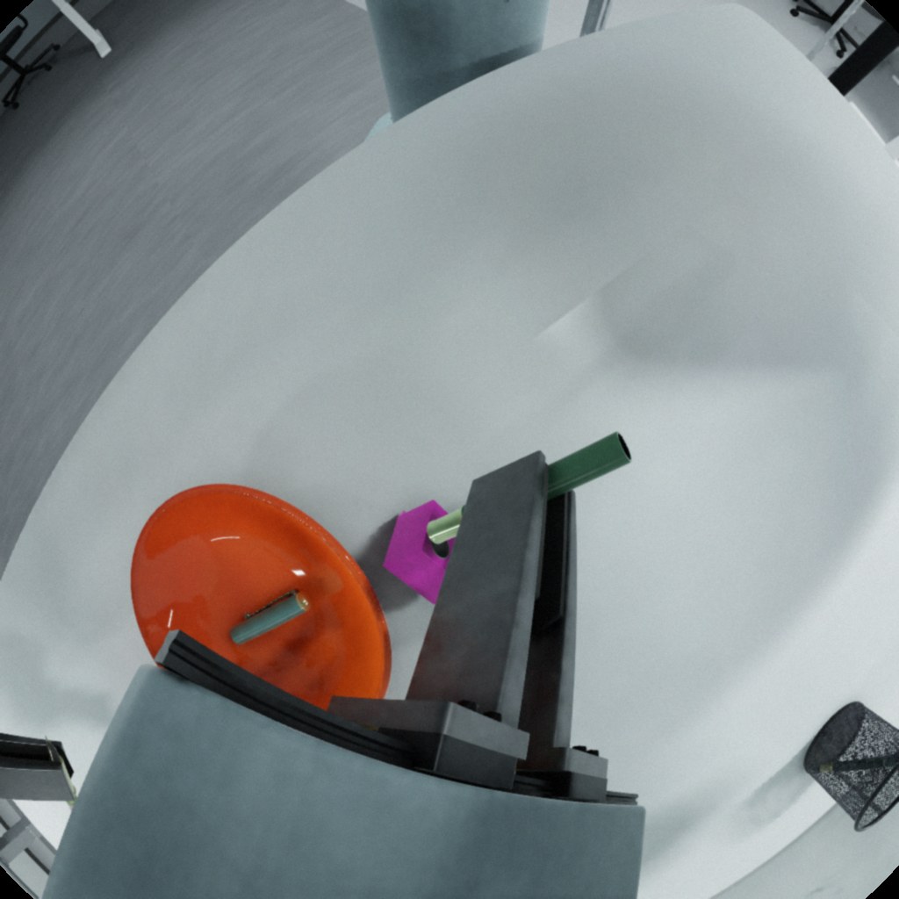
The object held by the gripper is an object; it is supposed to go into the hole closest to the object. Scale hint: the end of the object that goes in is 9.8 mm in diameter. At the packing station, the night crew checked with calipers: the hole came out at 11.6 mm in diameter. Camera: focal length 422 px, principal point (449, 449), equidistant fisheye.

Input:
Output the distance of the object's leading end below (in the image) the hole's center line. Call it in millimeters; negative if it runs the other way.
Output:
-5.7
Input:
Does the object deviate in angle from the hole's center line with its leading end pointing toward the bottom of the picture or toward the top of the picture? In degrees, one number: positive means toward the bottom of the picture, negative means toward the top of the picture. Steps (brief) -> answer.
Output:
Leading end at (434, 533)
50 mm back along its center line: (537, 487)
If it were straight, that would be at (539, 485)
The difference has a component of 1.4 px toward the bottom of the picture
At about 2.81 px/mm, that's 1.4 / 2.81 = 0.5 mm
Its tail end leans asin(0.5 / 50) = 1° that way, so its leading end points toward the top of the picture
Final answer: -1
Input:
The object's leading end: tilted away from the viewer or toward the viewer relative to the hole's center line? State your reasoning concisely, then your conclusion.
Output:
Leading end at (434, 533)
50 mm back along its center line: (537, 487)
If it were straight, that would be at (539, 485)
The difference has a component of 2.3 px toward the viewer
At about 0.95 px/mm, that's 2.3 / 0.95 = 2.4 mm
Its tail end leans asin(2.4 / 50) = 3° that way, so its leading end points away from the viewer
Final answer: Away
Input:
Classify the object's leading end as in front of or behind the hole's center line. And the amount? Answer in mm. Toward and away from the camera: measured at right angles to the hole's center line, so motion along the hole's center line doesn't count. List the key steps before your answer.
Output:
Leading end at (434, 533), hole at (440, 545)
Gap along the axis ≈ 5.4 mm
Pushed straight in, it lands at (424, 537)
Its miss has a component of 11.5 px toward the viewer
Scale that way ≈ 1.37 px/mm
Offset = 11.5 / 1.37 = 8.4 mm
Final answer: 8.4 mm in front
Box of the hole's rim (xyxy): [431, 532, 448, 557]
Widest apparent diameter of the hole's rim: 27 px
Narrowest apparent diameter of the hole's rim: 15 px
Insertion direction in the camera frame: [-0.77, 0.43, 0.47]
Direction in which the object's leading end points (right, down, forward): [-0.75, 0.42, 0.51]
